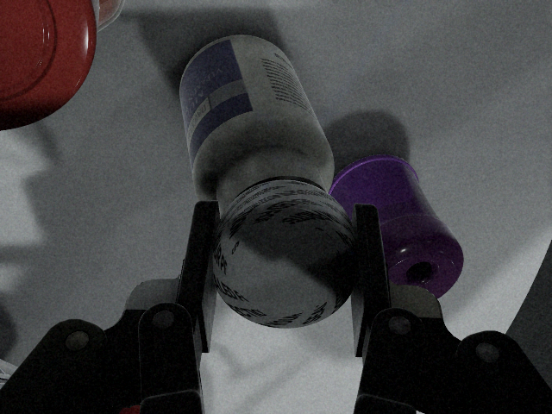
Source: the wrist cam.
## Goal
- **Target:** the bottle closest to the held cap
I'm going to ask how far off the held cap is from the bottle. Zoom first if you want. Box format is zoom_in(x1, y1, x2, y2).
zoom_in(200, 160, 390, 350)
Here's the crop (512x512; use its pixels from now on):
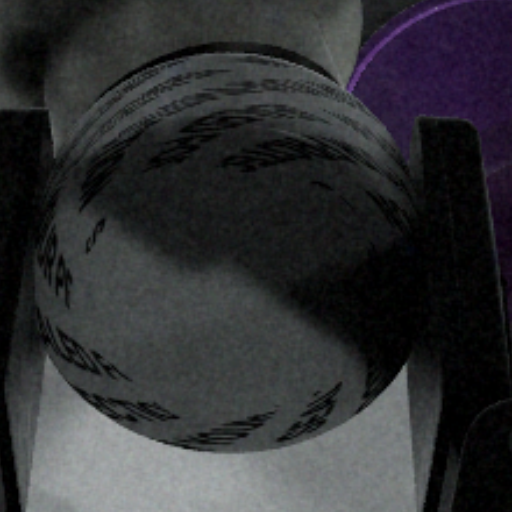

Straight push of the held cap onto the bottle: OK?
No. Swing the held cap's back end 10° to the right and 17° away from the viewer, pivoting on its leading end. Then slide it straight on.
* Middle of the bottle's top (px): (212, 162)
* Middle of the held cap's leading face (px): (230, 214)
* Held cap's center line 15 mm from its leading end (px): (226, 289)
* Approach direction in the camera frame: [-0.20, -0.64, 0.75]
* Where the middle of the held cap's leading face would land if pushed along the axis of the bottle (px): (214, 163)
